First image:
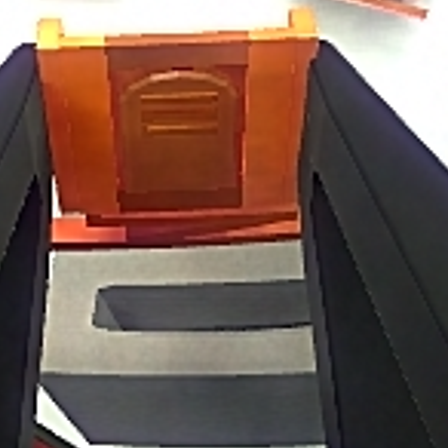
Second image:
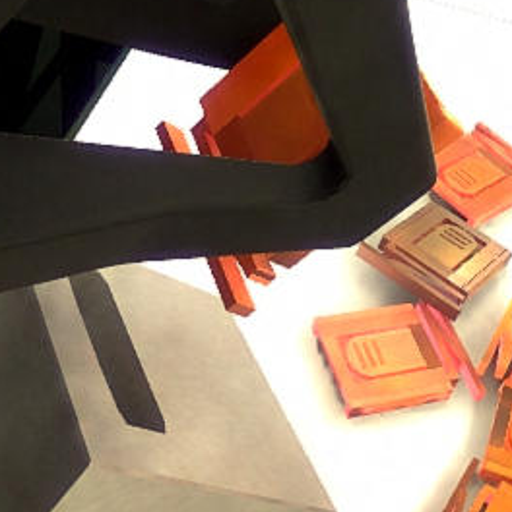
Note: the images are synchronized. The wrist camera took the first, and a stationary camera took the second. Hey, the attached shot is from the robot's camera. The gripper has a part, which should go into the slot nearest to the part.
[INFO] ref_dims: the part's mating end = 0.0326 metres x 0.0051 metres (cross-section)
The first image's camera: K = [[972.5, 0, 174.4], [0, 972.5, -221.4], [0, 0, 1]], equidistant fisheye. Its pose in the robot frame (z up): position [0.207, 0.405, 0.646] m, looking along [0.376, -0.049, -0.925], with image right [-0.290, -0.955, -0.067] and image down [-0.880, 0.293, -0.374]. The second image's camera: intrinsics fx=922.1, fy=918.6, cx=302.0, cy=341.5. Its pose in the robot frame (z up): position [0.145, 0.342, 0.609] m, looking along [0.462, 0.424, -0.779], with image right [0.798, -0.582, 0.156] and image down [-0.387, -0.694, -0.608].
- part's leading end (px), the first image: [180, 235]
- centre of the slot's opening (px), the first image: [212, 307]
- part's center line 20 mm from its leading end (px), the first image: [178, 133]
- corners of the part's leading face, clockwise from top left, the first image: [52, 226], [306, 215], [310, 239], [50, 251]
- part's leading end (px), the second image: [197, 218]
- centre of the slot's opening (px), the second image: [111, 340]
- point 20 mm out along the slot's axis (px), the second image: [191, 240]
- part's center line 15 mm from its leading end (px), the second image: [278, 150]
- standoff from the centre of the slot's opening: 23 mm
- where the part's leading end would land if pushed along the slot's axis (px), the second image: [103, 339]
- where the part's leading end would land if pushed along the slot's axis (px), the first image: [213, 316]
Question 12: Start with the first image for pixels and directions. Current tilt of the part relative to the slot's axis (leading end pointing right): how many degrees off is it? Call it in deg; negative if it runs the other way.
-12
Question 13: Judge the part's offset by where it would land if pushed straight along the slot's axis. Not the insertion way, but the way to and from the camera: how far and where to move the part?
2 mm farther from the camera
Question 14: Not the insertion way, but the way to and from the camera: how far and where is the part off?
2 mm too close to the camera
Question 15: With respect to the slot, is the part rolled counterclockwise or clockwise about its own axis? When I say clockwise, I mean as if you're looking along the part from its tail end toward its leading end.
counterclockwise
